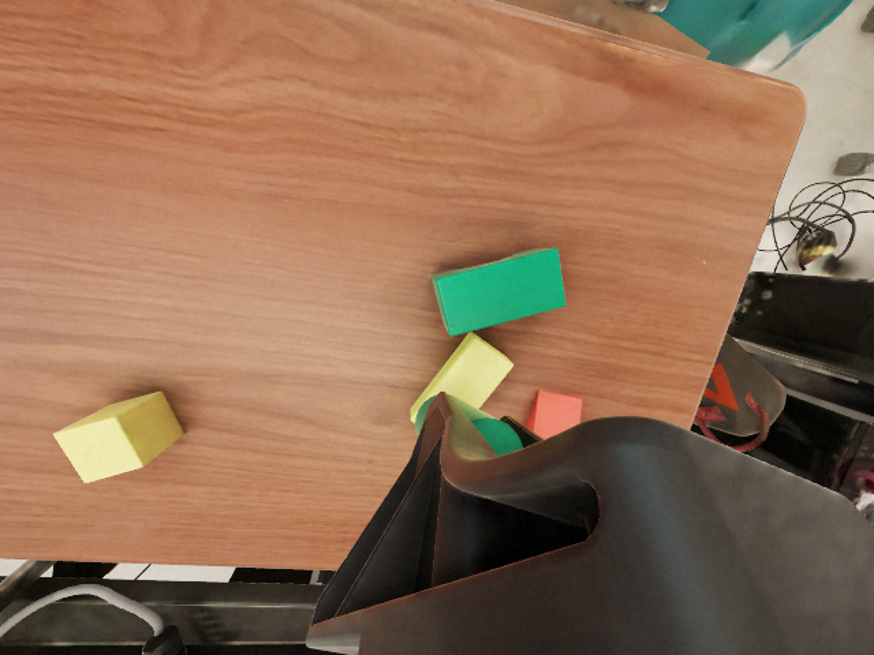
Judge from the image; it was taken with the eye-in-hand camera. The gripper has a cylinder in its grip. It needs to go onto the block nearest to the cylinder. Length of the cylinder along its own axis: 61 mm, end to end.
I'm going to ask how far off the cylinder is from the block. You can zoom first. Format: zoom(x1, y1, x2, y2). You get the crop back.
zoom(280, 290, 550, 560)
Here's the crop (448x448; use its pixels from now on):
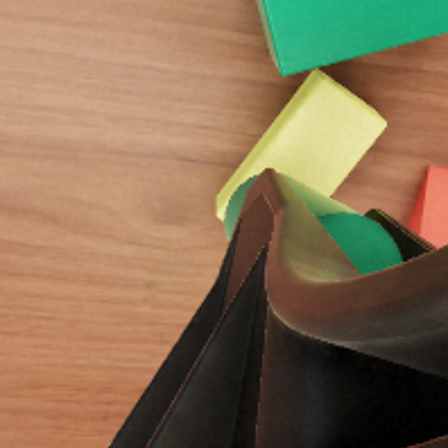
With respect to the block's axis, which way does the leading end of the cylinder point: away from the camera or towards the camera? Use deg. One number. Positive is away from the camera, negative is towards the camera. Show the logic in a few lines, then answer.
Leading end at (269, 218)
10 mm back along its center line: (277, 226)
If it were straight, that would be at (272, 235)
The difference has a component of 6.5 px towards the camera
At about 2.93 px/mm, that's 6.5 / 2.93 = 2.2 mm
Its rear end leans asin(2.2 / 10) = 13° that way, so its leading end points away from the camera
Answer: 13
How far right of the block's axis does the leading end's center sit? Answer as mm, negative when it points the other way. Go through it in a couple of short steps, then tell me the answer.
Leading end at (269, 218), block at (301, 171)
Gap along the axis ≈ 9.4 mm
Pushed straight on, it lands at (266, 203)
Its miss has a component of 43.3 px left
Scale that way ≈ 2.95 px/mm
Offset = 43.3 / 2.95 = 14.7 mm
Answer: -14.7
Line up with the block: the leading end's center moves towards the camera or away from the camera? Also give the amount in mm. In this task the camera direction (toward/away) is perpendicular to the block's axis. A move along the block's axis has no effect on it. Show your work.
Leading end at (269, 218), block at (301, 171)
Gap along the axis ≈ 9.4 mm
Pushed straight on, it lands at (266, 203)
Its miss has a component of 20.7 px away from the camera
Scale that way ≈ 2.68 px/mm
Offset = 20.7 / 2.68 = 7.7 mm
Answer: 7.7 mm towards
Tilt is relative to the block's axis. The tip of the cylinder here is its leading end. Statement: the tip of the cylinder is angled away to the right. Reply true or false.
false
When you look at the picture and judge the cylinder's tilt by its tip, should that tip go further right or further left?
The tip should go further right.
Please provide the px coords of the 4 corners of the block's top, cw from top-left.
(323, 76), (390, 124), (281, 259), (214, 217)
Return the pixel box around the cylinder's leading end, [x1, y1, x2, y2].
[223, 171, 312, 265]
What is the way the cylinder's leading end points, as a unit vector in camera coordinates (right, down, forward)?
[-0.23, 0.04, 0.97]
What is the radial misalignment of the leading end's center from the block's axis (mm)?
16.6
